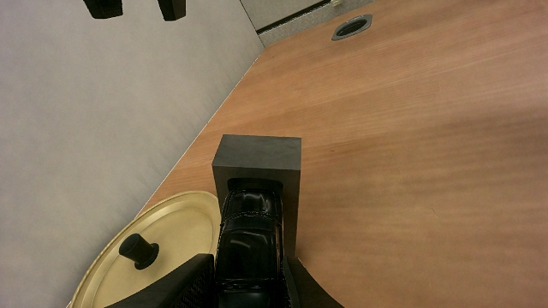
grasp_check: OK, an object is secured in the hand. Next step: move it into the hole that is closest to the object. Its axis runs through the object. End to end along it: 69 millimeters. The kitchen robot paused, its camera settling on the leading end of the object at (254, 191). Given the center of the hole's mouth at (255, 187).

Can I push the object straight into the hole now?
Not yet. Swing the object's tail end 6 degrees left and 5 degrees closer to the camera, pivoting on its leading end. Then slide it straight in.
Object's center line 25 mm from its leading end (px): (251, 235)
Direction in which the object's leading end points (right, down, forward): [0.00, -0.70, 0.71]
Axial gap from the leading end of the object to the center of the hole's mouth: 3 mm
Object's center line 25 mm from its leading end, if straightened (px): (246, 231)
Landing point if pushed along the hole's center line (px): (254, 187)
